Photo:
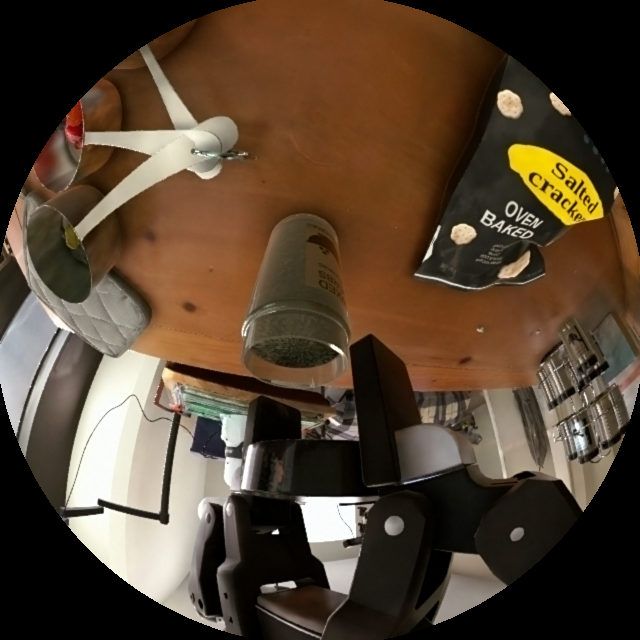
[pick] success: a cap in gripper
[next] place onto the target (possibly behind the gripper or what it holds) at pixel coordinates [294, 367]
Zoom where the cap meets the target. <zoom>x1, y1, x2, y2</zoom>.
<zoom>190, 280, 460, 550</zoom>
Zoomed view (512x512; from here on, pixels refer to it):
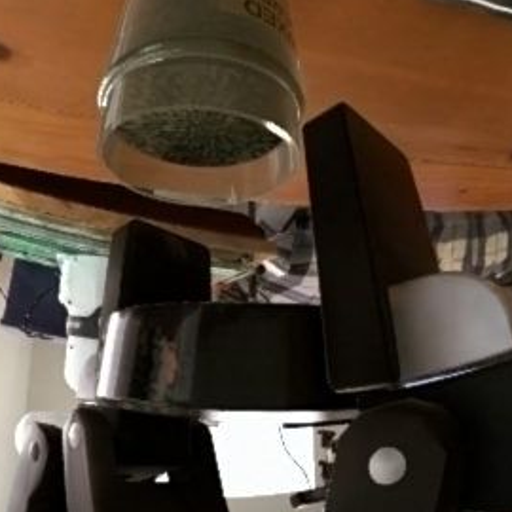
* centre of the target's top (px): (197, 166)
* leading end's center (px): (252, 343)
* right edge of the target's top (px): (300, 167)
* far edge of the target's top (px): (200, 206)
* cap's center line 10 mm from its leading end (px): (250, 404)
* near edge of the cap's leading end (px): (267, 300)
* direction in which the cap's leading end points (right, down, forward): [0.03, -0.67, 0.75]
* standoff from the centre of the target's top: 34.0 mm
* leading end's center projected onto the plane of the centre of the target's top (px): (248, 156)
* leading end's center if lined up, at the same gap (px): (189, 344)
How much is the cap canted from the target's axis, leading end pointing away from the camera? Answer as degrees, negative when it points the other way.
8
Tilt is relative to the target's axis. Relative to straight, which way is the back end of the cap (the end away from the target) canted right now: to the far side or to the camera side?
Camera side
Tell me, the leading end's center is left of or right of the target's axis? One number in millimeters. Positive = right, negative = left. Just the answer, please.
9.8
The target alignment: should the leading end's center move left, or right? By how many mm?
left, 9.8 mm
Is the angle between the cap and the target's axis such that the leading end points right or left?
right
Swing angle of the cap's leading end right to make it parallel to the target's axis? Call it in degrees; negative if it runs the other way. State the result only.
-3
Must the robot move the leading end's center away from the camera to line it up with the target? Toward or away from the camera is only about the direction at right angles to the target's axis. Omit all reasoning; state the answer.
yes
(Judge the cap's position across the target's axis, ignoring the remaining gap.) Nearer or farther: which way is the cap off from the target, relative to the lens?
Nearer
